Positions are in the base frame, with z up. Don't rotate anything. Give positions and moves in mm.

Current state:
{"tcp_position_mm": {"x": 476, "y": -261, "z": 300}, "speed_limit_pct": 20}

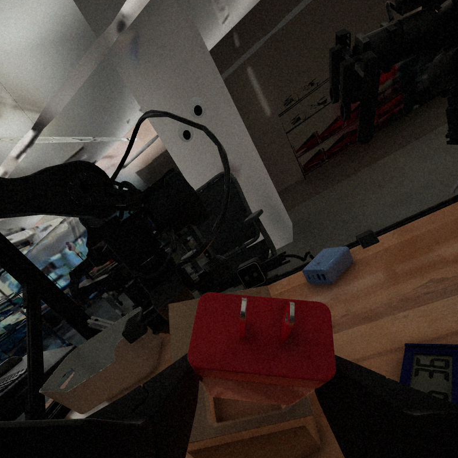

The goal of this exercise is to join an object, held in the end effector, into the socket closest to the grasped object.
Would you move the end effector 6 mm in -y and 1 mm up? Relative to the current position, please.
{"x": 0, "y": -6, "z": 1}
